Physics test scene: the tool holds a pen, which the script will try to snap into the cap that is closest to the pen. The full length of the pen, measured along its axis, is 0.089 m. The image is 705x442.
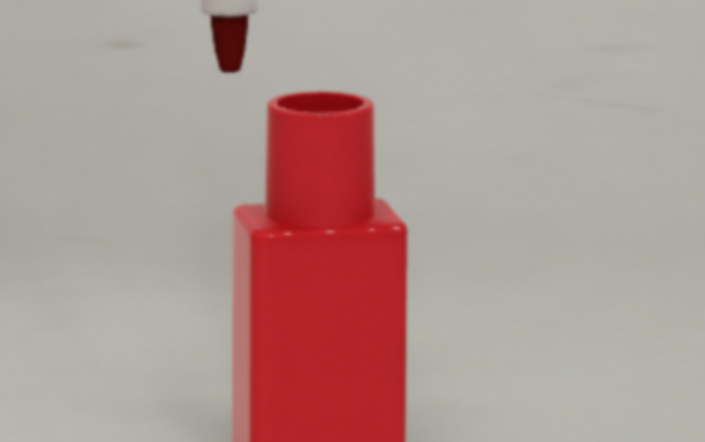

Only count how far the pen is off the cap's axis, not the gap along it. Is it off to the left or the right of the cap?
left

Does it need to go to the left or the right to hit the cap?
right

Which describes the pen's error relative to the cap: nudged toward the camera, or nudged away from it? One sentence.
It's nudged toward the camera.
